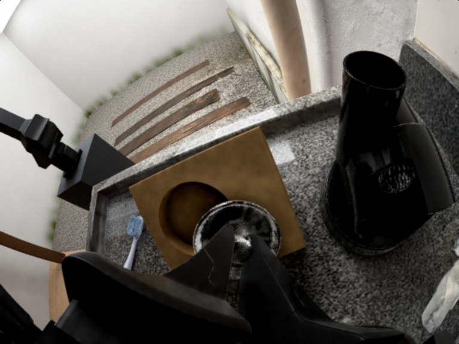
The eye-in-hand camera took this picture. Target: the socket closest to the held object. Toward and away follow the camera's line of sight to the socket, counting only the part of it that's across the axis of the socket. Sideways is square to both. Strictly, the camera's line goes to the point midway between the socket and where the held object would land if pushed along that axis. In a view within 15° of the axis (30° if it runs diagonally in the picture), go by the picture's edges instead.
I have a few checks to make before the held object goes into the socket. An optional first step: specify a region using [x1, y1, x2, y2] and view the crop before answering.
[80, 90, 330, 340]
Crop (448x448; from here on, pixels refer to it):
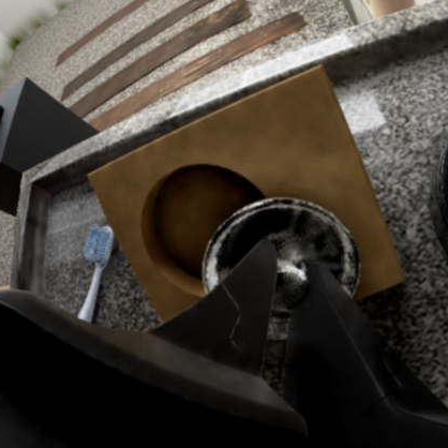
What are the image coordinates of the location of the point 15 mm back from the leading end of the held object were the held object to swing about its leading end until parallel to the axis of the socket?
(275, 289)
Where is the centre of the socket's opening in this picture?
(206, 236)
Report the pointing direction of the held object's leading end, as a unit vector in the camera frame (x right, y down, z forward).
[-0.04, -0.10, 0.99]
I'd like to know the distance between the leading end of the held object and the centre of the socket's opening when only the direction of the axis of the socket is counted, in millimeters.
4.9 mm
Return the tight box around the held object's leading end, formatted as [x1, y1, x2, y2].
[209, 196, 349, 323]
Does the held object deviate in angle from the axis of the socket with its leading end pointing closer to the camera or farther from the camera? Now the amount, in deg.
farther, 5°
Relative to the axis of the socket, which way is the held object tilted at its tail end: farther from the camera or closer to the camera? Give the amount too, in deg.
closer, 5°
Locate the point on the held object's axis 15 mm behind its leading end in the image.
(285, 288)
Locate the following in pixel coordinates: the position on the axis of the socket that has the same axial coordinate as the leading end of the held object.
(202, 242)
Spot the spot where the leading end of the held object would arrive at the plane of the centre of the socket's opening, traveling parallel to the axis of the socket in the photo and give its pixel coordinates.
(282, 257)
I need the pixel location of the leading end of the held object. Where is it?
(280, 264)
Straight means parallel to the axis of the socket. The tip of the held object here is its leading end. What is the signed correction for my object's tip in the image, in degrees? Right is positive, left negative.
8°
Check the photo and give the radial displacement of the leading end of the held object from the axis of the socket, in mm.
24.6 mm
